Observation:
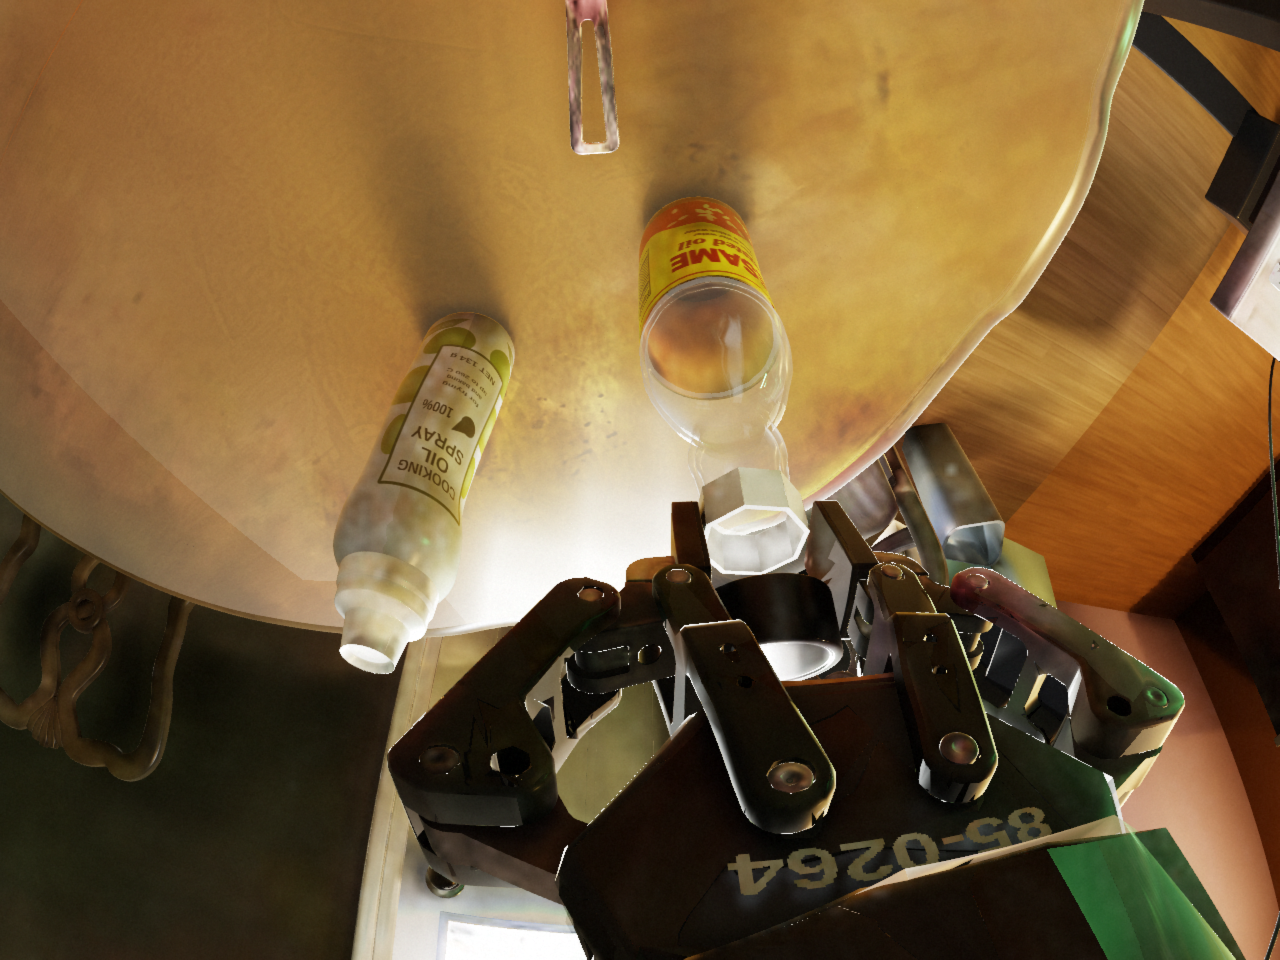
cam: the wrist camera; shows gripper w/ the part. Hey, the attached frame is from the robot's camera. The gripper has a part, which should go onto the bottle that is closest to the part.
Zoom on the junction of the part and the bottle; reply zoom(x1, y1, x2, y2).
zoom(650, 470, 890, 710)
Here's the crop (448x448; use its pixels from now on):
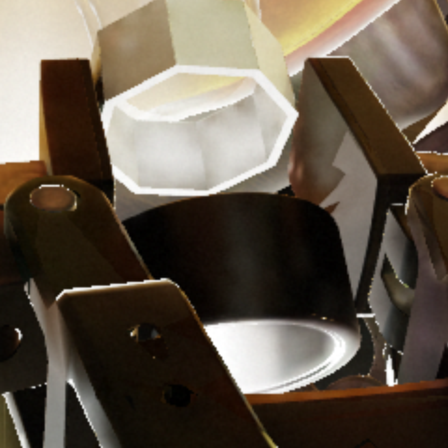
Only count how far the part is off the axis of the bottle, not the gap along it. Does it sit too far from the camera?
Yes.
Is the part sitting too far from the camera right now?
Yes
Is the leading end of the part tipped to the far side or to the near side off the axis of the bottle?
near side
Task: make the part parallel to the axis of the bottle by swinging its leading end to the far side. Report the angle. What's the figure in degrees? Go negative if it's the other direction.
9
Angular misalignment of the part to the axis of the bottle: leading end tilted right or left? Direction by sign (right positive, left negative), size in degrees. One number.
1
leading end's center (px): (211, 249)
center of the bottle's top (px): (194, 134)
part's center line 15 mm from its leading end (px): (224, 353)
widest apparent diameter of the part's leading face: 258 px
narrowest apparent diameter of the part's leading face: 106 px
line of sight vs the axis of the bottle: 51 deg
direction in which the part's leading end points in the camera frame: [-0.02, -0.80, 0.59]
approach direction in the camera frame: [0.00, -0.70, 0.72]
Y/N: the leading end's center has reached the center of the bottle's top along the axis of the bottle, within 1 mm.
no
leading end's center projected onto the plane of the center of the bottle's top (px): (196, 150)
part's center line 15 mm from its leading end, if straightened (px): (226, 345)
